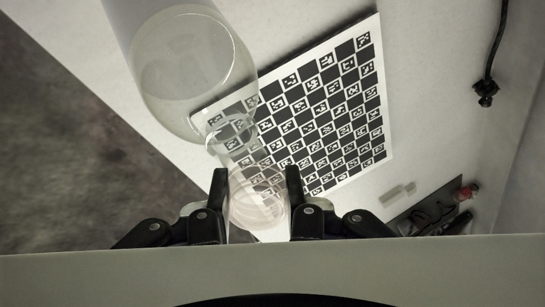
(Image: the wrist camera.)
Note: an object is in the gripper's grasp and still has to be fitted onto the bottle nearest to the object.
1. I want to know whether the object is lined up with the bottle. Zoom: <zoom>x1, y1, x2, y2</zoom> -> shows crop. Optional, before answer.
<zoom>130, 90, 290, 250</zoom>
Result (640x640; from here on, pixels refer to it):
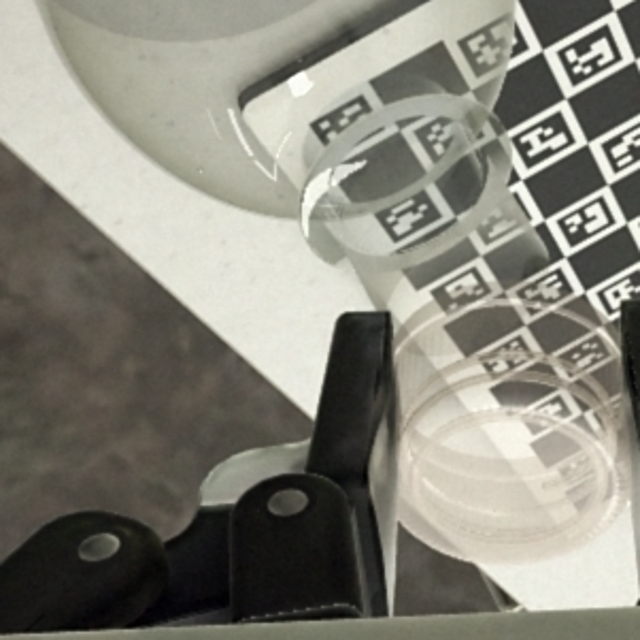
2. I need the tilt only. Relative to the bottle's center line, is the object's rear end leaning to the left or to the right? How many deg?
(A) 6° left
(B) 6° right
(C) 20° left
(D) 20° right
C
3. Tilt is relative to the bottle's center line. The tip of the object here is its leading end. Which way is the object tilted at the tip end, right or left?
Right
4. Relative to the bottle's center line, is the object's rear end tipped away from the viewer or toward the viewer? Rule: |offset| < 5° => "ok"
toward
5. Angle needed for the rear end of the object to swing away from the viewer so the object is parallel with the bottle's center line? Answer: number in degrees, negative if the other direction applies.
17
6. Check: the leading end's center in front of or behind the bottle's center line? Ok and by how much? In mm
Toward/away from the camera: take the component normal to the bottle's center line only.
behind, 3 mm
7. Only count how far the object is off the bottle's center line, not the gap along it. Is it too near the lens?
No
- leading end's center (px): [507, 373]
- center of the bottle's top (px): [413, 197]
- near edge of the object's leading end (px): [470, 284]
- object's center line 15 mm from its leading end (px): [508, 460]
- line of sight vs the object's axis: 43°
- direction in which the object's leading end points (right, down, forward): [-0.04, -0.63, 0.77]
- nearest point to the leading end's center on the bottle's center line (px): [506, 358]
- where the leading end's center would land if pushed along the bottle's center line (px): [415, 213]
